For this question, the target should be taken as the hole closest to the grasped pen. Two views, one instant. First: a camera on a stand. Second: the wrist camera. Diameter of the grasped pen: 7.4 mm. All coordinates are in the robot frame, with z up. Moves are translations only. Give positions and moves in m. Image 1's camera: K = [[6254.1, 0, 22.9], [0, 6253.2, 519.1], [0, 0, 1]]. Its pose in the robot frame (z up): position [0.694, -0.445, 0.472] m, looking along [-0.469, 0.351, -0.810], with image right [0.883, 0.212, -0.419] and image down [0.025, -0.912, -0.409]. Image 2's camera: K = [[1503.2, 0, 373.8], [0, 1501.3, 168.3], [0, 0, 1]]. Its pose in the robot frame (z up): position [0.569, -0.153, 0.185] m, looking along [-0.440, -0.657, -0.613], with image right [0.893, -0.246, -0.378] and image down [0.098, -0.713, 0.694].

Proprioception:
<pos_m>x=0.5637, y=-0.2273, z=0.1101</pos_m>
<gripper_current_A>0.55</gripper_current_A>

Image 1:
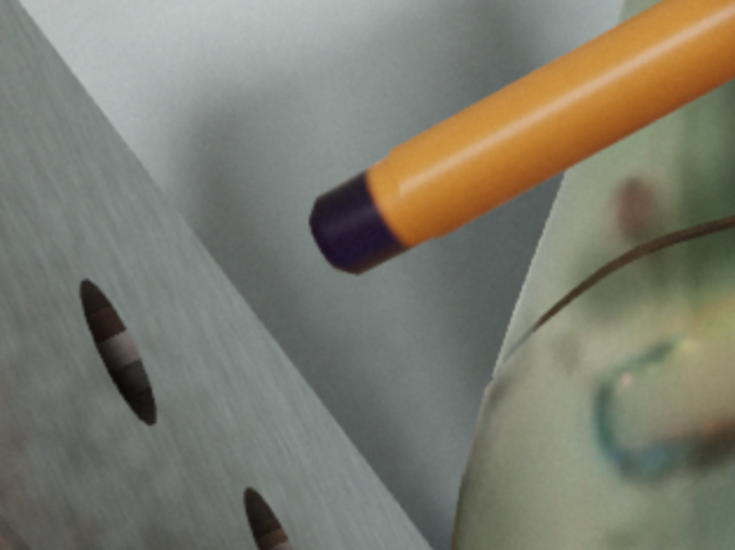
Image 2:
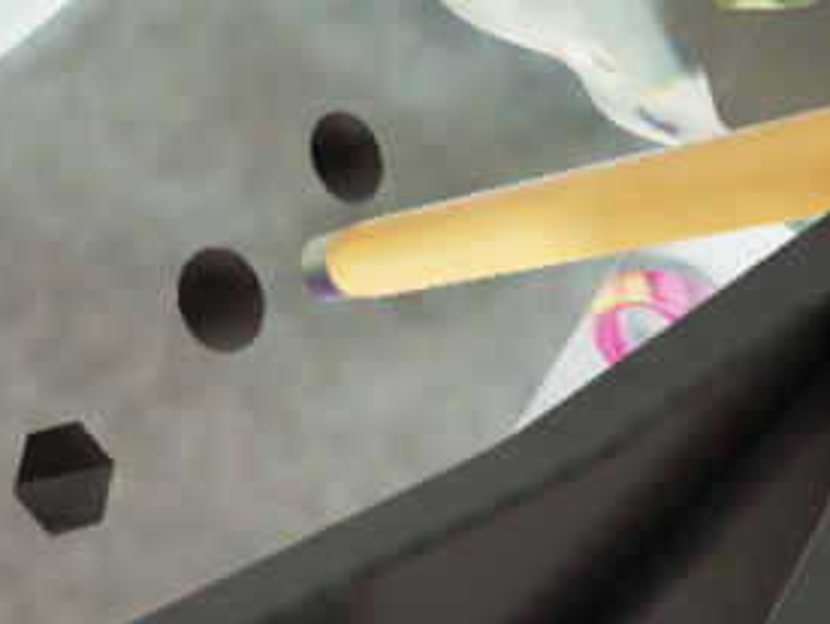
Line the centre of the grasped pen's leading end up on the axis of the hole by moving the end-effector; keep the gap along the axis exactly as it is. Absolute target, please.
x=0.5639, y=-0.2276, z=0.1094
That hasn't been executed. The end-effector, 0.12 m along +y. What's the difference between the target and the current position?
x=0.0000, y=0.1200, z=0.0000
